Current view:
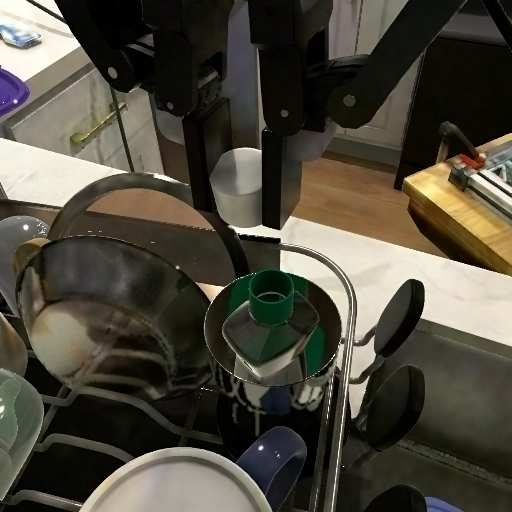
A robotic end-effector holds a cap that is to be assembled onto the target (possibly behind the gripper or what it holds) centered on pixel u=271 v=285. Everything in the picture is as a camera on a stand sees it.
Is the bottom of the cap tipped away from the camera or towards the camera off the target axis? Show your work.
If it were straight, the cap would be seen about 49° from end-on
It's seen about 40° from end-on
Its upper end leans 49 - 40 = 9° towards the camera, so its bottom points away from the camera
Final answer: Away
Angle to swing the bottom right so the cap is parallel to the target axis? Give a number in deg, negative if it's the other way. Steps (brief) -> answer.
Bottom at (247, 203)
10 mm back along its center line: (244, 185)
If it were straight, that would be at (246, 182)
The difference has a component of 2.3 px left
At about 2.77 px/mm, that's 2.3 / 2.77 = 0.8 mm
Its upper end leans asin(0.8 / 10) = 5° that way, so its bottom points right
Final answer: -5
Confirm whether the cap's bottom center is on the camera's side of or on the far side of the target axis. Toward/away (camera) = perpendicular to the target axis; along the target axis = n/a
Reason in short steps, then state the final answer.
Bottom at (247, 203), target at (271, 285)
Gap along the axis ≈ 46.5 mm
Pushed straight on, it lands at (251, 282)
Its miss has a component of 3.8 px away from the camera
Scale that way ≈ 1.72 px/mm
Offset = 3.8 / 1.72 = 2.2 mm
Final answer: Far side
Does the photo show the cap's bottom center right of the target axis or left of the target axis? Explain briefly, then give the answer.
Bottom at (247, 203), target at (271, 285)
Gap along the axis ≈ 46.5 mm
Pushed straight on, it lands at (251, 282)
Its miss has a component of 19.5 px left
Scale that way ≈ 2.23 px/mm
Offset = 19.5 / 2.23 = 8.7 mm
Final answer: Left
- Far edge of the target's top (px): (270, 268)
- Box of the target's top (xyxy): [248, 268, 293, 303]
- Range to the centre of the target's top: 21.2 cm
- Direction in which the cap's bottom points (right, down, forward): [0.11, 0.54, 0.83]
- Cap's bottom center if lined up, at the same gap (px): (271, 206)
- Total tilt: 11°
